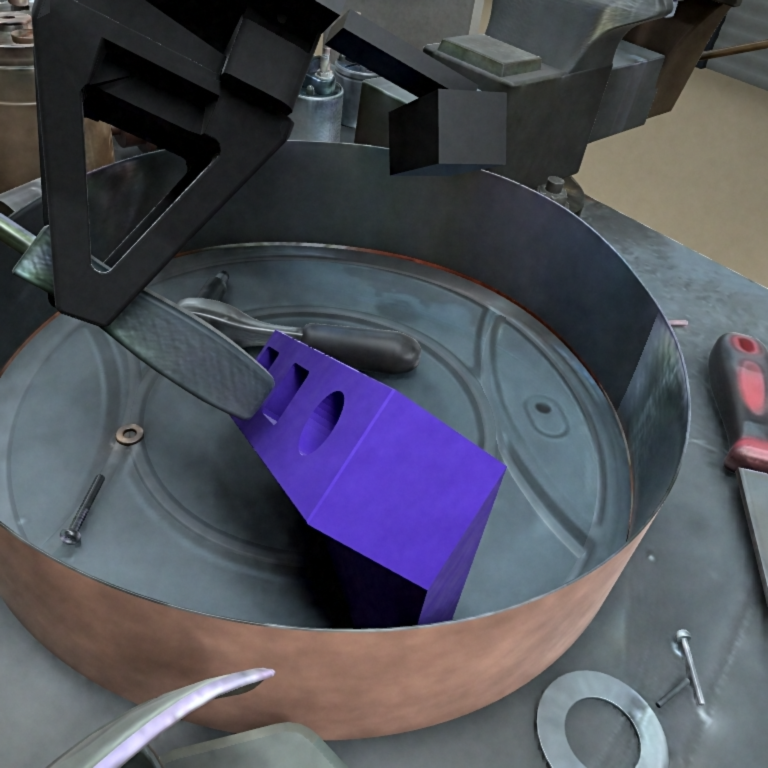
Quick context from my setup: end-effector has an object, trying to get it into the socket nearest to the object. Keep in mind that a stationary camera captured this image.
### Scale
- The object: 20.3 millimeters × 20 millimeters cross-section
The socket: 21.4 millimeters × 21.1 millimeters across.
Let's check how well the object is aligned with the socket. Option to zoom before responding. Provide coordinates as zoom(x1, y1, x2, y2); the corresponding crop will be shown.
zoom(60, 230, 360, 530)
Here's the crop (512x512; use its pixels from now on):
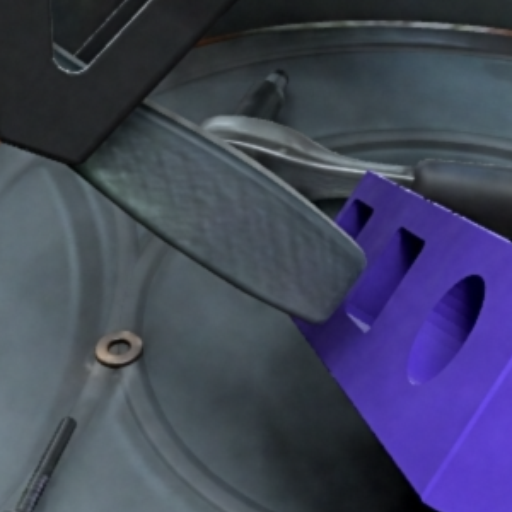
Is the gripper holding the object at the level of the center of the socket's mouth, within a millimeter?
no
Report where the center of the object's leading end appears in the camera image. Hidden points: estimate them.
(343, 288)
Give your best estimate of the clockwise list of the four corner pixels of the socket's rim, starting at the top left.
(400, 225), (427, 242), (366, 334), (343, 310)
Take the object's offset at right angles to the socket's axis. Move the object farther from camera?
Yes
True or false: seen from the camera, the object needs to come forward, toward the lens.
False
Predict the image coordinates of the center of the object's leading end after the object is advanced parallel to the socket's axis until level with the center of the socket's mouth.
(372, 305)
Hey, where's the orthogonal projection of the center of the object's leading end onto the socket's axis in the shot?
(355, 259)
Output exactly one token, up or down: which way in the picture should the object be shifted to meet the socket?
up
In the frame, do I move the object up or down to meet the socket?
up
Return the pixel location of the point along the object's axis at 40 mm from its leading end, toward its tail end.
(165, 170)
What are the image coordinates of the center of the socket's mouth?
(383, 277)
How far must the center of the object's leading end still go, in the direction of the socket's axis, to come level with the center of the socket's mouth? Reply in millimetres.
6.8 mm
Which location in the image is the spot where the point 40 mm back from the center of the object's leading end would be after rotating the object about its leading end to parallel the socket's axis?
(161, 175)
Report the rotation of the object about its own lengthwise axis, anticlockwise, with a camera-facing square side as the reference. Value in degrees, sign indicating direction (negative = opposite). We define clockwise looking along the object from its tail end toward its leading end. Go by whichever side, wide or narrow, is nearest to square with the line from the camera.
-6.2
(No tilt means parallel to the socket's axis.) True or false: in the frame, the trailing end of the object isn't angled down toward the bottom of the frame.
True
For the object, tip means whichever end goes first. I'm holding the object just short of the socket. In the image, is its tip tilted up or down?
Down
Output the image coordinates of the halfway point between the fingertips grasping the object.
(28, 147)
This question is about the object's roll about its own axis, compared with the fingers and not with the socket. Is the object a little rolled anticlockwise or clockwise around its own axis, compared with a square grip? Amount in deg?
clockwise, 3.0°
